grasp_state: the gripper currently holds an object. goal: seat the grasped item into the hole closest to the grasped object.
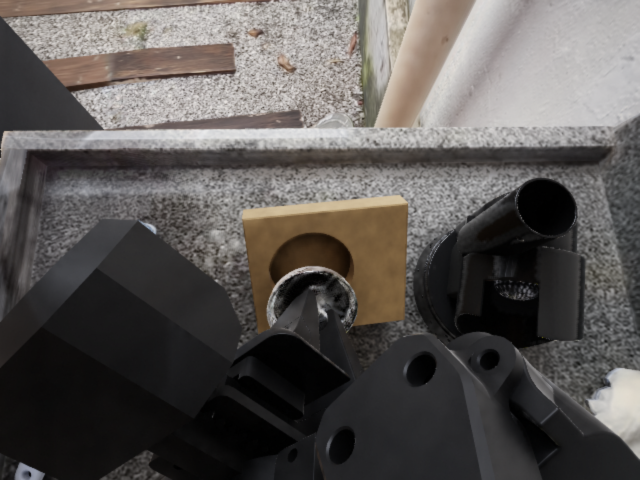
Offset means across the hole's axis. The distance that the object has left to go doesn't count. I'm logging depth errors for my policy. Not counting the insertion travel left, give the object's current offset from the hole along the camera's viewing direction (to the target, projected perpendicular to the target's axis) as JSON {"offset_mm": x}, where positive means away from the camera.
{"offset_mm": 7}

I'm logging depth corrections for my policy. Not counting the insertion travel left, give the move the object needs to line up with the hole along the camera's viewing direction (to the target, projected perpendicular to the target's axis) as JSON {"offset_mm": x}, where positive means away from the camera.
{"offset_mm": -7}

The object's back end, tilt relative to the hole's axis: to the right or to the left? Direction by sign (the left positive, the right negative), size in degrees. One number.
0

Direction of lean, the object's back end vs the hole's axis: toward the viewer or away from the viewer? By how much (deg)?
Away, 1°
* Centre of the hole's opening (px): (311, 272)
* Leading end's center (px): (311, 302)
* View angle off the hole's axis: 28°
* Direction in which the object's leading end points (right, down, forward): [-0.13, -0.39, 0.91]
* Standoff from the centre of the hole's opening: 19 mm
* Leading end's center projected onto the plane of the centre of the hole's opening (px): (307, 284)
